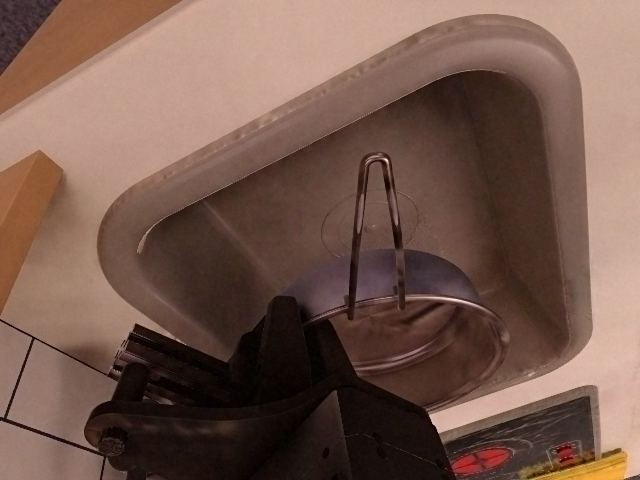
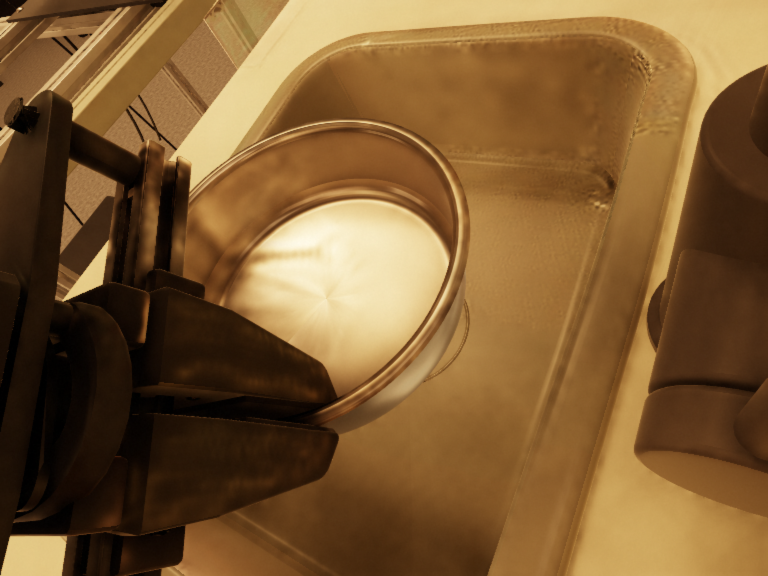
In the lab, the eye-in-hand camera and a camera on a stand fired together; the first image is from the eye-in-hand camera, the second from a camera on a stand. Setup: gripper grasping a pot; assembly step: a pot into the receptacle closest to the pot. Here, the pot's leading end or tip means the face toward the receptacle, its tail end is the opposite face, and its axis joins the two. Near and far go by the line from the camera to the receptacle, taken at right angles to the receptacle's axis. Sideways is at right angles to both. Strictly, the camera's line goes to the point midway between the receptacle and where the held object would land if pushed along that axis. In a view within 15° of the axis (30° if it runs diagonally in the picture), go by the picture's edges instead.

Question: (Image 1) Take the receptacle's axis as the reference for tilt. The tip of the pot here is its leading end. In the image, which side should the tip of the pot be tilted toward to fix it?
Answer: Left
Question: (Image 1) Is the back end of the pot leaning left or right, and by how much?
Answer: Left, 2°
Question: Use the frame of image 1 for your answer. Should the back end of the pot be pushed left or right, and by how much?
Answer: Right, 2°
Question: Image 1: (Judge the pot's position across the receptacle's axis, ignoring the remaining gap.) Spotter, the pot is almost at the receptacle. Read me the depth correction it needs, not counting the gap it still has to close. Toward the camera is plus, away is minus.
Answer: -23.3 mm
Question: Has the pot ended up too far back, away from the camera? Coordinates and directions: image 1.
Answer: No
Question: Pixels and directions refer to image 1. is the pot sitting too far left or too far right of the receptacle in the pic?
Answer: too far left
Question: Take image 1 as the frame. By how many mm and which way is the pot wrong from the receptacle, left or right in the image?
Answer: 11.6 mm left
